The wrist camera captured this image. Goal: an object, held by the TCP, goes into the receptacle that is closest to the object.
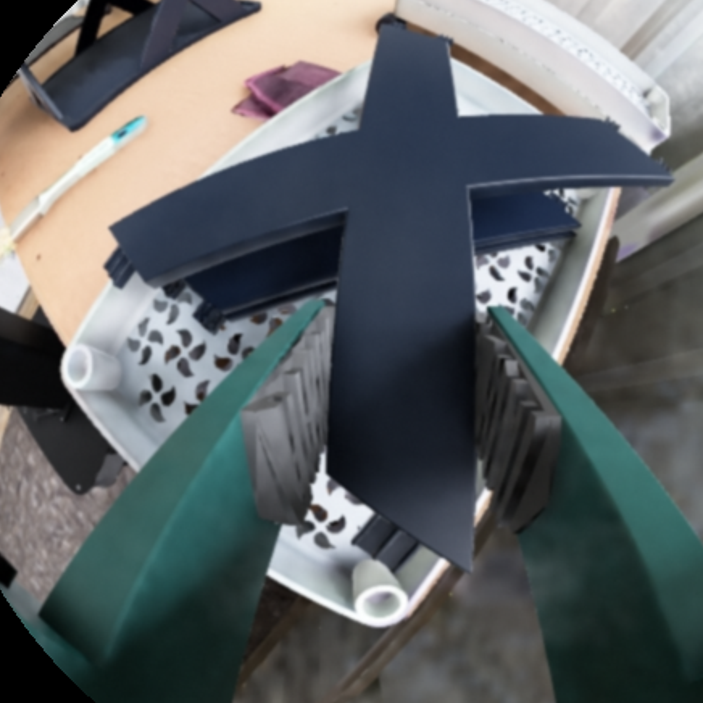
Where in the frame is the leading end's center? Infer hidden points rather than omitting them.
(407, 170)
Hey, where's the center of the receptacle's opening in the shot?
(405, 214)
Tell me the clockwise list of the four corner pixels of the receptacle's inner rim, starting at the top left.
(60, 369), (415, 43), (613, 174), (388, 625)
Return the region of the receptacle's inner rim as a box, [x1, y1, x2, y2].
[60, 43, 613, 625]
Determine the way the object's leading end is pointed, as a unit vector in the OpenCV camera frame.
[-0.03, 0.23, 0.97]
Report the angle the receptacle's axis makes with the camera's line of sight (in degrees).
36
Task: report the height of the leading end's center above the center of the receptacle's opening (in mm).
35.9
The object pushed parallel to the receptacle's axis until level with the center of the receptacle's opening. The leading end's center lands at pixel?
(387, 229)
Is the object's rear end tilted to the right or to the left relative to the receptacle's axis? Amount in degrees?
11° left
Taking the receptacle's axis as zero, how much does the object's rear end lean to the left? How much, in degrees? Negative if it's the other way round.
11
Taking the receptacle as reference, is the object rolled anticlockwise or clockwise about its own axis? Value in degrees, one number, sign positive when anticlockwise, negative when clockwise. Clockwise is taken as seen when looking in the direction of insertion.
-5
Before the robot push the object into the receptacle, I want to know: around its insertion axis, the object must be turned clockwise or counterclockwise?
Counterclockwise
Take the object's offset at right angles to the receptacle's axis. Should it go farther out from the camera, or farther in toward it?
Farther out from the camera, 9.8 mm.
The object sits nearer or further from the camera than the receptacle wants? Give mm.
Nearer, 9.8 mm.
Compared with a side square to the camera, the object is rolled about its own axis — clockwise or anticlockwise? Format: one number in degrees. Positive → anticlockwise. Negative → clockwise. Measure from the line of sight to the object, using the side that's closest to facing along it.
-36
